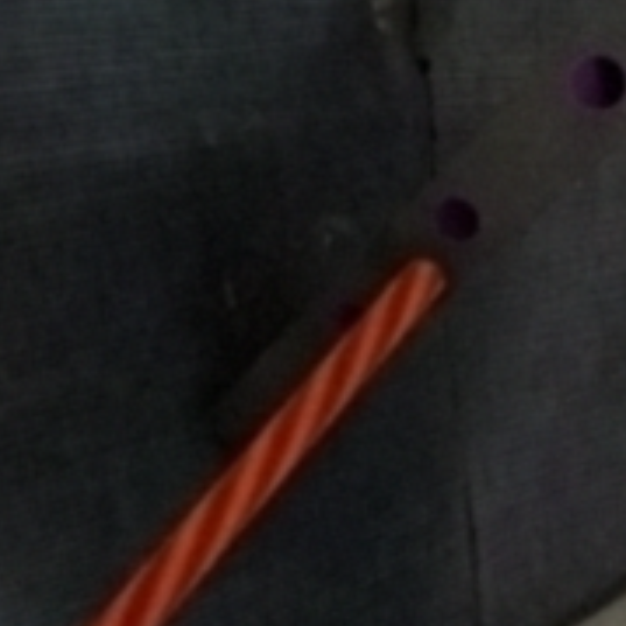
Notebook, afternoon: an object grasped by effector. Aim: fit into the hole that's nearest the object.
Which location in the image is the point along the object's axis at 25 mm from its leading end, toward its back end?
(369, 341)
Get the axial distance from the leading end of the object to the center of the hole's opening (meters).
0.015 m
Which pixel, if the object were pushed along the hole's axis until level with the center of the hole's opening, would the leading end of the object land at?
(460, 239)
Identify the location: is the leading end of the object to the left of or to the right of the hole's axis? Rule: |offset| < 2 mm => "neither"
right
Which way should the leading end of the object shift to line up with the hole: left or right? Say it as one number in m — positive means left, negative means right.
0.004
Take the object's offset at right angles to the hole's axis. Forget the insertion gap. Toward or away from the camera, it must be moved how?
Toward the camera
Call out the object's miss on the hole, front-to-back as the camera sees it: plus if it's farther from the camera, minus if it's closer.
+3 mm
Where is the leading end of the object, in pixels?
(425, 276)
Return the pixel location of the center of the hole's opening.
(456, 218)
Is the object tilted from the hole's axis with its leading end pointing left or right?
left
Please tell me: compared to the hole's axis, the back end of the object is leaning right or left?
right
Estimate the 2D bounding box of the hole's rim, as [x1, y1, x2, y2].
[433, 196, 479, 240]
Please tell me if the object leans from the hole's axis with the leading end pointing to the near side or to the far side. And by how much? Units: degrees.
far side, 3°
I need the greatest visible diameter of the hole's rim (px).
49 px
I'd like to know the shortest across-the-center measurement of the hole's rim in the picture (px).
40 px
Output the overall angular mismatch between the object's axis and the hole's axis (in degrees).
3°
